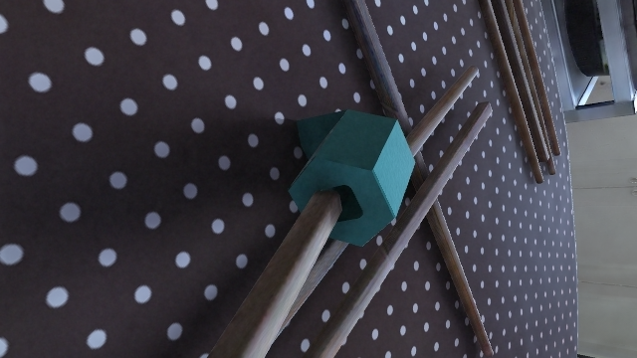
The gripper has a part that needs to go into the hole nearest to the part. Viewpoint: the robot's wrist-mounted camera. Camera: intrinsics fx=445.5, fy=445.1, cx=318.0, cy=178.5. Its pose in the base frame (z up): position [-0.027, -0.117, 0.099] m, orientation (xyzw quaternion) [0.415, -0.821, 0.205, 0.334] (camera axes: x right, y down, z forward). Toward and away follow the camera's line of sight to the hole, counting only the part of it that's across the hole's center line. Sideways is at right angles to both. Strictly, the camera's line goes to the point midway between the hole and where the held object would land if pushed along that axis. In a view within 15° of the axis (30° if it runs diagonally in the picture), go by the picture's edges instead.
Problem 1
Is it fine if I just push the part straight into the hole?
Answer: No. Swing the part's tail end 4.3° away from the viewer, pivoting on its leading end. Turn it 15.7° anticlockwise, as seen from its tail end. Move the part 2.6 mm to the right. Then push it straight in.
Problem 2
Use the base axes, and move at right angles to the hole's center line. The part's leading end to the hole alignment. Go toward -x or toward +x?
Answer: -x
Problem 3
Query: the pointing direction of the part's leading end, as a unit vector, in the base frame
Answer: [-0.06, -0.95, -0.29]
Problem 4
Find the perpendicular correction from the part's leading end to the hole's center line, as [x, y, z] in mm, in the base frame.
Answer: [-1.7, -0.5, 2.0]
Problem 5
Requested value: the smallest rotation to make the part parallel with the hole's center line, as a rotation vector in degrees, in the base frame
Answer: [-3, -1, 3]
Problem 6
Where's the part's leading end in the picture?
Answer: x=329, y=200
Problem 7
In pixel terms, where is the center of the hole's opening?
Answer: x=339, y=204
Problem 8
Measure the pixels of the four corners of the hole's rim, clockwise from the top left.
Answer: x=313, y=191, x=349, y=183, x=365, y=217, x=330, y=223
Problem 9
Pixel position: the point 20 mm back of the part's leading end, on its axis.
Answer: x=298, y=250
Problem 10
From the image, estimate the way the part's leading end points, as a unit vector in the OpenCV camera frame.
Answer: [0.33, -0.48, 0.81]
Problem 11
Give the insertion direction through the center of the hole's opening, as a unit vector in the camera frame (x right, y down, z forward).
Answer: [0.35, -0.54, 0.77]
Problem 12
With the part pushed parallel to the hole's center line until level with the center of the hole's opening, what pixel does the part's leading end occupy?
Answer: x=329, y=200
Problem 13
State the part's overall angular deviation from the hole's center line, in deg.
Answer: 4.4
